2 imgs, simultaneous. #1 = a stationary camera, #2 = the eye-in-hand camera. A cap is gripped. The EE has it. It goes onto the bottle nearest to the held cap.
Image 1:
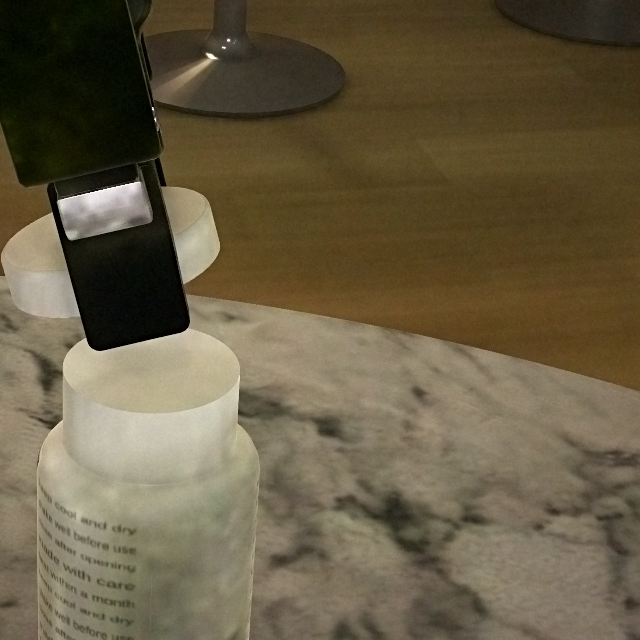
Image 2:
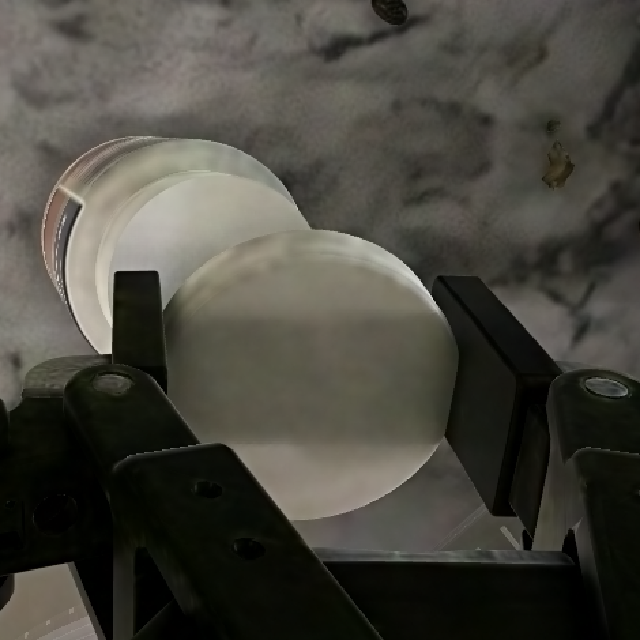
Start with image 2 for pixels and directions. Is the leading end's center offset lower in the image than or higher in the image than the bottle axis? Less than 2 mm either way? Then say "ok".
lower
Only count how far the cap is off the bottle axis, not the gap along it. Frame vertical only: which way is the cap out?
Toward the bottom
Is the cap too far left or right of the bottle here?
right
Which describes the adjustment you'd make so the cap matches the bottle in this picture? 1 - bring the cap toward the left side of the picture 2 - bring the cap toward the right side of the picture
1
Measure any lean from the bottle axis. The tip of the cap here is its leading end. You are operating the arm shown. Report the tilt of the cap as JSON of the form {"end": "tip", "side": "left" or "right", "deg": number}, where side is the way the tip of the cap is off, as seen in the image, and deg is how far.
{"end": "tip", "side": "right", "deg": 7}
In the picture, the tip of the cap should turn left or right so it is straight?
left
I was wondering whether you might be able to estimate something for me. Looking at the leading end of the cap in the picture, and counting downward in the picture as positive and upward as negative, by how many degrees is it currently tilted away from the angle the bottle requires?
-16°
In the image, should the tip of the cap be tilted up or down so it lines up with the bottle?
down
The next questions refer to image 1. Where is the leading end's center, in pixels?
(116, 271)
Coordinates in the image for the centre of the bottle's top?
(151, 366)
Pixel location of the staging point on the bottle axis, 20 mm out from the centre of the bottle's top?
(153, 289)
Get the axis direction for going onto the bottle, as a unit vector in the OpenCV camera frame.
[-0.07, 0.88, 0.47]
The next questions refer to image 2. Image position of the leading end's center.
(293, 364)
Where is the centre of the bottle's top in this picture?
(216, 285)
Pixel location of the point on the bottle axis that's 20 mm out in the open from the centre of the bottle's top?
(244, 304)
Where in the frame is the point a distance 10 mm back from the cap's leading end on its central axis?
(305, 396)
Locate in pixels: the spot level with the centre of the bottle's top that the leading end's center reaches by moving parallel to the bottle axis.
(248, 330)
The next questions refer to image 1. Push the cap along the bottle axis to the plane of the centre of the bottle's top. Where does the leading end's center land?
(115, 379)
